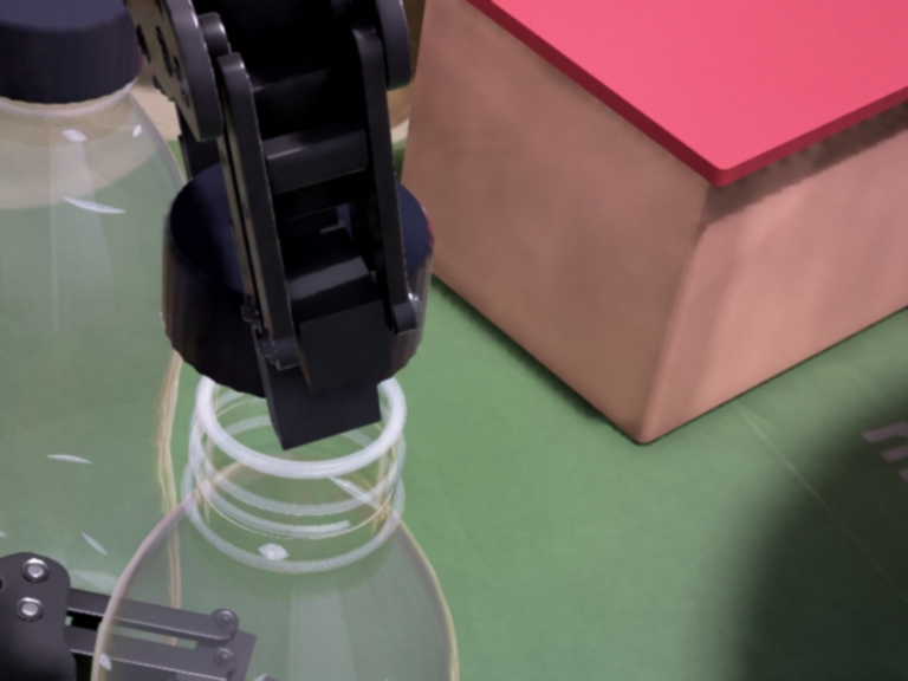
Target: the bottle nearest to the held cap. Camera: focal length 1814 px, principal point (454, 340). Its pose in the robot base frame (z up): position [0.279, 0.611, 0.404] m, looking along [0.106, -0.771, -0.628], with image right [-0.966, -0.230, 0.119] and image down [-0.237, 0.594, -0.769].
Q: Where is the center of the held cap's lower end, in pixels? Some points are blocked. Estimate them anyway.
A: (294, 315)

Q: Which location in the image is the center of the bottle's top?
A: (301, 397)

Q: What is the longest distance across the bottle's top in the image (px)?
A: 211 px

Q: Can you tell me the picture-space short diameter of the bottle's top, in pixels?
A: 139 px

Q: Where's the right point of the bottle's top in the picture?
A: (407, 406)

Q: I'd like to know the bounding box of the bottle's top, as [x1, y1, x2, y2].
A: [196, 331, 407, 470]

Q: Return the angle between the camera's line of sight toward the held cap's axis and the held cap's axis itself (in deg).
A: 51 degrees

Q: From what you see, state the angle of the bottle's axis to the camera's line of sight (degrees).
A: 49 degrees

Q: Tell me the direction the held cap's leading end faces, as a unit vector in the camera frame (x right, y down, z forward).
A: [-0.10, 0.77, 0.63]

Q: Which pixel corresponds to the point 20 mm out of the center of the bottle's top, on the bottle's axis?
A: (310, 299)

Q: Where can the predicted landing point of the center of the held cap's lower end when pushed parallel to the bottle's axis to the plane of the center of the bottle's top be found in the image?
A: (288, 391)

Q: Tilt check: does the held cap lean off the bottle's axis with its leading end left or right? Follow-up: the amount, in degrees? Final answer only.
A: Right, 1 degree

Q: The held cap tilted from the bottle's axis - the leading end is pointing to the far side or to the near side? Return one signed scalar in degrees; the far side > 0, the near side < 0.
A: 0

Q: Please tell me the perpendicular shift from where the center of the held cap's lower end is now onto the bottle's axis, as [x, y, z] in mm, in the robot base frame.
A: [-2.5, 0.6, 0.0]

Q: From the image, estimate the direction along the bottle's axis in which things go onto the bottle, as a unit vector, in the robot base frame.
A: [0.00, 0.00, -1.00]

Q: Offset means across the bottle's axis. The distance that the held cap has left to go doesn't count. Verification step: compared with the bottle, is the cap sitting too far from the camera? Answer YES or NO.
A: YES

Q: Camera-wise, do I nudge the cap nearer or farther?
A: nearer

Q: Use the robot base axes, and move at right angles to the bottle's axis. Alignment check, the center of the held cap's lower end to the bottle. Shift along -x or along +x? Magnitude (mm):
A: -x, 2 mm

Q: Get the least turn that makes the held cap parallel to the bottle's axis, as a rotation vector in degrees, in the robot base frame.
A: [0, -1, 0]

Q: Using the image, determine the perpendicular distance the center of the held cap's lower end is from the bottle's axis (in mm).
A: 3 mm
